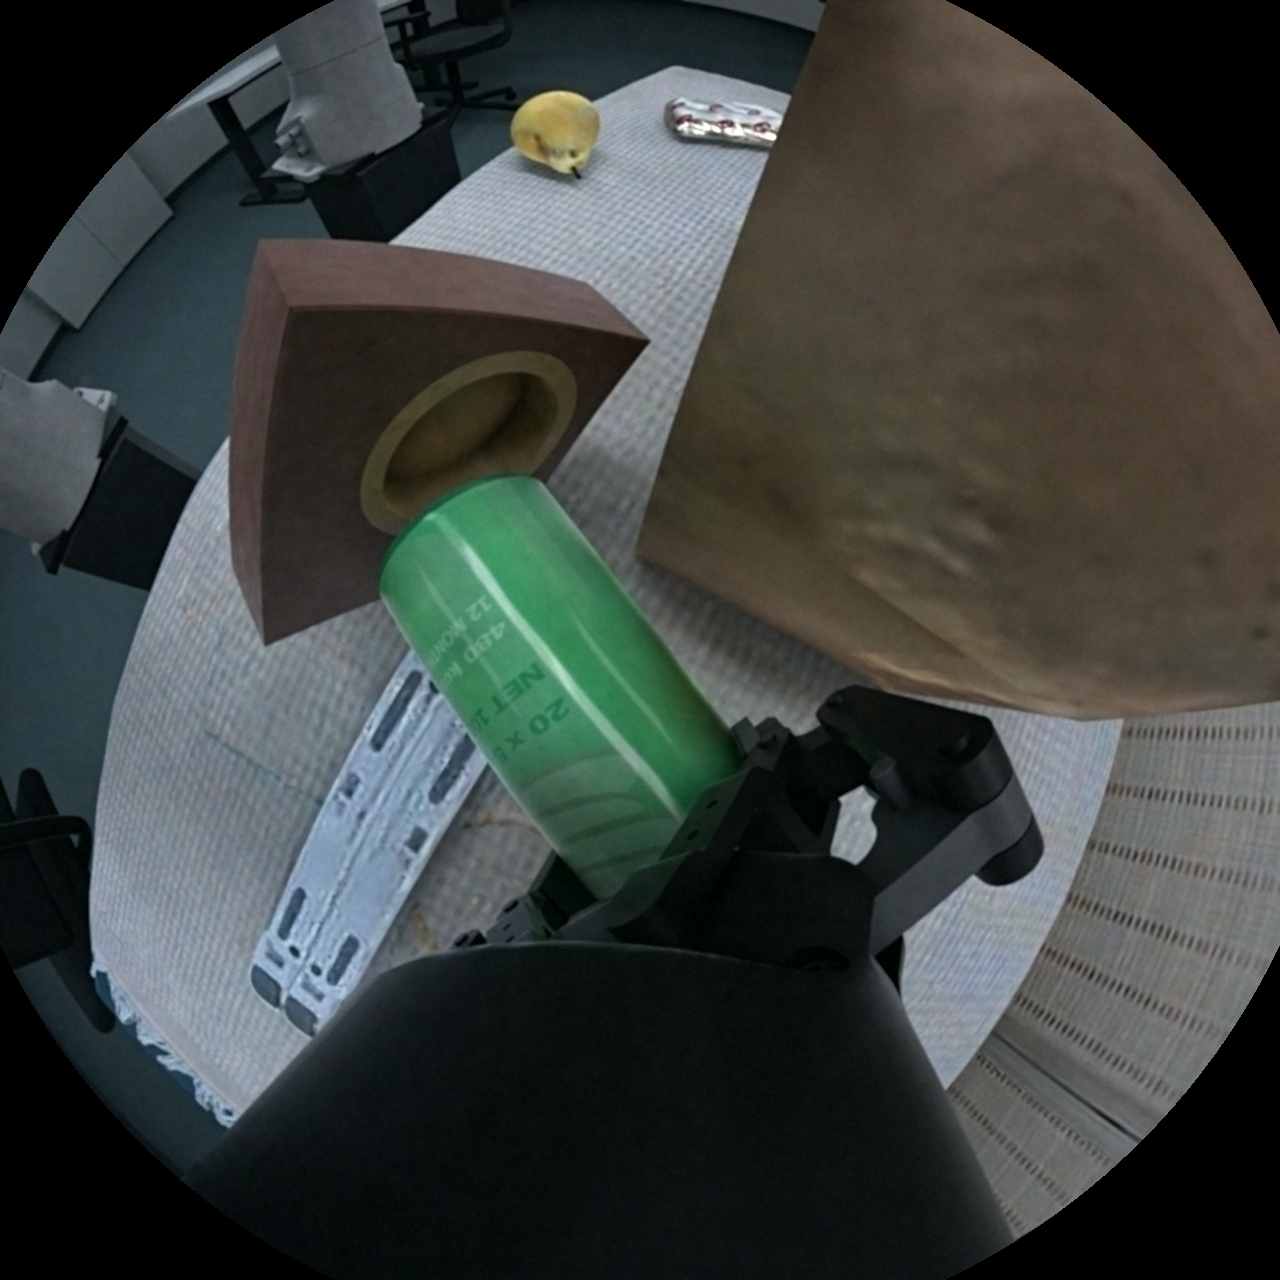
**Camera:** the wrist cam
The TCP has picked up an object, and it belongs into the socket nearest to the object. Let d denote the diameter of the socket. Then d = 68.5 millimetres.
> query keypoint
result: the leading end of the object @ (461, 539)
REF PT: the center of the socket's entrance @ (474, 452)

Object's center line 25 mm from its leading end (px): (499, 595)
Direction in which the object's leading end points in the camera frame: [-0.60, -0.80, 0.06]
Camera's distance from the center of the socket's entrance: 17.3 cm
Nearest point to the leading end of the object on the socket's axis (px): (502, 490)
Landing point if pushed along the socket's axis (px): (435, 500)
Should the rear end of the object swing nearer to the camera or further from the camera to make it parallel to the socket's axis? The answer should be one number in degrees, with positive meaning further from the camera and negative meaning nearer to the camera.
0
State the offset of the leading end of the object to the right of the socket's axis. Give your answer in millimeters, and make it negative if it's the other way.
-21
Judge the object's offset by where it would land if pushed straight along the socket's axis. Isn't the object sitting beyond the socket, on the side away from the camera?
Yes
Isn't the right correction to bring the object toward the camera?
Yes
